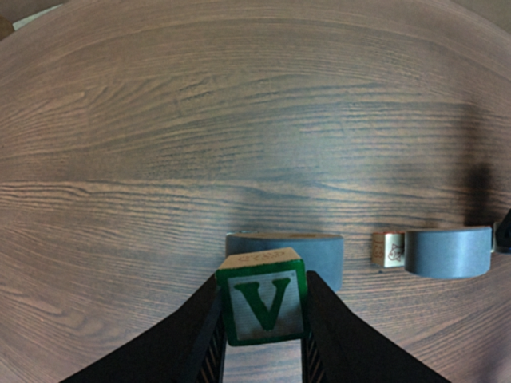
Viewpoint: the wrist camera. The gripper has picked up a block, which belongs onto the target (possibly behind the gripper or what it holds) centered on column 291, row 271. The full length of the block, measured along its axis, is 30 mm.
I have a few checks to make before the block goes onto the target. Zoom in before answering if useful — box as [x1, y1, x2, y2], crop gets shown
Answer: [200, 210, 330, 340]
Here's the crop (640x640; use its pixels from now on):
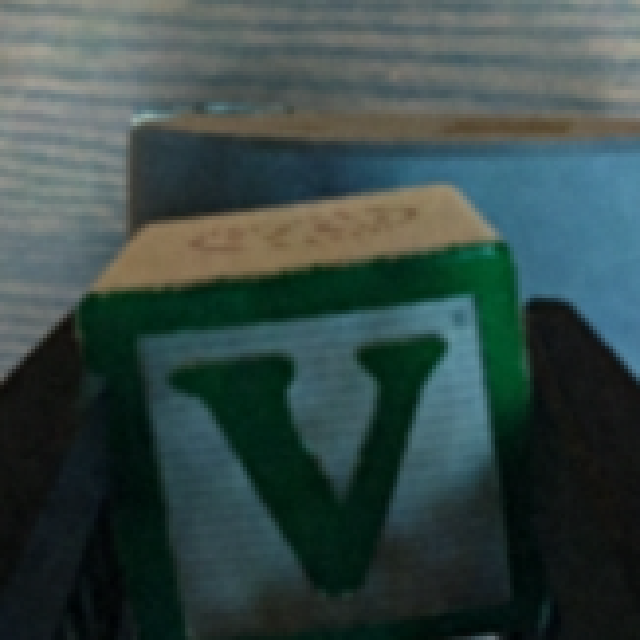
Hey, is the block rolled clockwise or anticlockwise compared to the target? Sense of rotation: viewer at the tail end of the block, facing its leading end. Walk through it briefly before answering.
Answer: Across its leading end, its midline runs from (158, 379) to (479, 335)
Matched to the target, that would run from (156, 355) to (480, 359)
So it's rolled about 9° anticlockwise
Final answer: Anticlockwise
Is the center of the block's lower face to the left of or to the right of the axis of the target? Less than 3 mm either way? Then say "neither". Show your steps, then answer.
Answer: Leading end at (318, 360), target at (449, 305)
Gap along the axis ≈ 12.6 mm
Pushed straight on, it lands at (317, 330)
Its miss has a component of 132.3 px to the left
Scale that way ≈ 9.93 px/mm
Offset = 132.3 / 9.93 = 13.3 mm
Final answer: Left
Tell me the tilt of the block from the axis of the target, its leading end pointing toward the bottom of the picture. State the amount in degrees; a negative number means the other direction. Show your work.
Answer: Leading end at (318, 360)
30 mm back along its center line: (320, 478)
If it were straight, that would be at (322, 467)
The difference has a component of 10.8 px toward the bottom of the picture
At about 13.76 px/mm, that's 10.8 / 13.76 = 0.8 mm
Its tail end leans asin(0.8 / 30) = 2° that way, so its leading end points toward the top of the picture
Final answer: -2
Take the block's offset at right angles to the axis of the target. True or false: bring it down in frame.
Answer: False
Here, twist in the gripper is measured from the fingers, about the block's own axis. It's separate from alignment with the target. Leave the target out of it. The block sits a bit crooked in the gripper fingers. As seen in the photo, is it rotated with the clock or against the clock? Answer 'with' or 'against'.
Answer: against
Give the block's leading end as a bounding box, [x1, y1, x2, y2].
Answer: [133, 179, 497, 523]
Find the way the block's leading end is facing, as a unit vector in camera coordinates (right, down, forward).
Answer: [0.03, 0.10, 0.99]
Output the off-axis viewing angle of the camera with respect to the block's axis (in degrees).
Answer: 16°
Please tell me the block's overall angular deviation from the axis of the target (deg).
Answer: 2°
